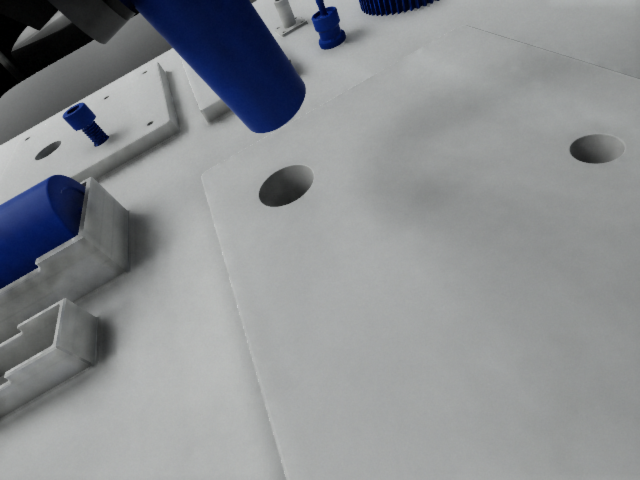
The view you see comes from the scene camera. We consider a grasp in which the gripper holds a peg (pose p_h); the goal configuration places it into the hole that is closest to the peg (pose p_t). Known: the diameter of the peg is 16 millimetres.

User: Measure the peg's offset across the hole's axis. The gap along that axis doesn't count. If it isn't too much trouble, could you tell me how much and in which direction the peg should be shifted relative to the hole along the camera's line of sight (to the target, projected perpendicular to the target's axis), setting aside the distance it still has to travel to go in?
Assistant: 7 mm away from the camera
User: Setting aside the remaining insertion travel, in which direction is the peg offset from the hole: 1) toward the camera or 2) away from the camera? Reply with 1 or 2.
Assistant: 1
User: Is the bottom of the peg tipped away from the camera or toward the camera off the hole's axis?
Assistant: away
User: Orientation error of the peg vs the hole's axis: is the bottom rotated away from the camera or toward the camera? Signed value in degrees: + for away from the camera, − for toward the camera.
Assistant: +9
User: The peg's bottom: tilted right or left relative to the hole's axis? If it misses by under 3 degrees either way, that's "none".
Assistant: right
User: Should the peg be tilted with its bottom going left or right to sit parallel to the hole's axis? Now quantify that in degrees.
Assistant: left, 11 degrees
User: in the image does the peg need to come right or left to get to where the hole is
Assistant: left
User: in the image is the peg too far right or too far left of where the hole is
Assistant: too far right
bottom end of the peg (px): (275, 105)
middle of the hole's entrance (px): (285, 184)
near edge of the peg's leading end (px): (288, 123)
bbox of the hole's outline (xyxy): [259, 164, 313, 205]
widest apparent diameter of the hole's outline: 59 px
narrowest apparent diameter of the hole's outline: 34 px
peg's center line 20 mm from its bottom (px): (216, 30)
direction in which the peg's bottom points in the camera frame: [0.46, 0.41, 0.79]
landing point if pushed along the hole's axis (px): (315, 185)
